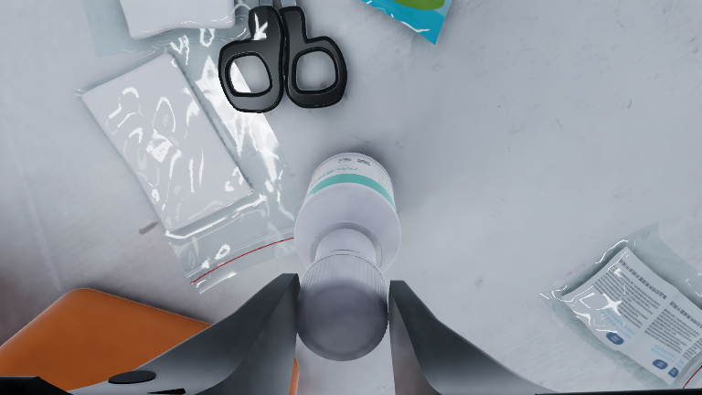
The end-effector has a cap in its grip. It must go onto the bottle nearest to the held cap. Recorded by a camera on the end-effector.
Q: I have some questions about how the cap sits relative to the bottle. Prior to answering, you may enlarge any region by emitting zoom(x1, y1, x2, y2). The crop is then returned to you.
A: zoom(240, 160, 420, 340)
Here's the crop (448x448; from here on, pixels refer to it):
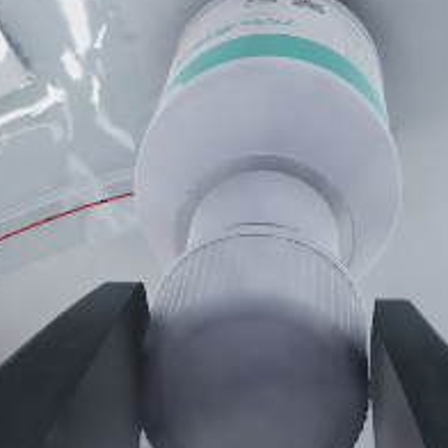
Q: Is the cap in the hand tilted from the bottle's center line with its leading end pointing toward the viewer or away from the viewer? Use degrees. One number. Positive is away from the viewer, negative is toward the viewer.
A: 4
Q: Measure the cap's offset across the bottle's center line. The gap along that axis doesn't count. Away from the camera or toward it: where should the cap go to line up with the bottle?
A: Away from it
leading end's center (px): (258, 324)
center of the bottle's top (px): (259, 295)
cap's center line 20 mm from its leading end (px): (251, 401)
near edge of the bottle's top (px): (265, 221)
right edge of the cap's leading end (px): (365, 333)
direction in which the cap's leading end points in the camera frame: [0.03, -0.26, 0.97]
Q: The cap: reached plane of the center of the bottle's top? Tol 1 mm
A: no
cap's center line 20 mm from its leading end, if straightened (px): (251, 411)
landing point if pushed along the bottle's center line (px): (261, 279)
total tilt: 4 degrees
